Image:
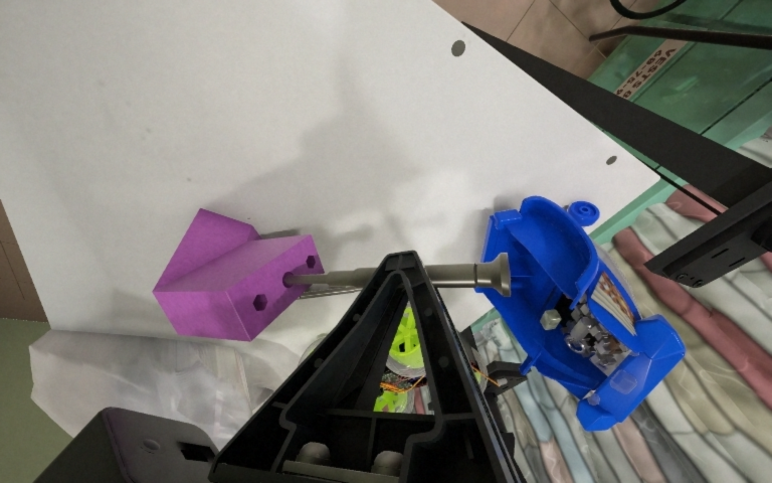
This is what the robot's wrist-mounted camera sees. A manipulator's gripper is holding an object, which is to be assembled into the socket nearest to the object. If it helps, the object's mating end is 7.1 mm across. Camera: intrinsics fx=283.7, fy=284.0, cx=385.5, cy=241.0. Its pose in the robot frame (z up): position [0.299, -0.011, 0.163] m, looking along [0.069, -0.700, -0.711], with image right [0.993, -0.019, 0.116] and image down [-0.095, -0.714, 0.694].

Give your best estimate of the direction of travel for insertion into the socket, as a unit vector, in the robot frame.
[-0.88, -0.33, -0.35]
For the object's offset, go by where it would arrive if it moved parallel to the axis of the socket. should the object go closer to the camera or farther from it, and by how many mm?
farther from the camera, 5 mm
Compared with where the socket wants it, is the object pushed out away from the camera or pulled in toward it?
Pulled in
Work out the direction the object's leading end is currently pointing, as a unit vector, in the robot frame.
[-0.87, -0.34, -0.36]
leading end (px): (284, 279)
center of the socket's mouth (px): (288, 279)
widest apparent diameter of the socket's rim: 17 px
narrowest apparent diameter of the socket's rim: 12 px
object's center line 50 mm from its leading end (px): (370, 277)
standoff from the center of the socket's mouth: 2 mm
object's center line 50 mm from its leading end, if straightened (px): (371, 277)
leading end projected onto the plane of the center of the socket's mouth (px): (281, 279)
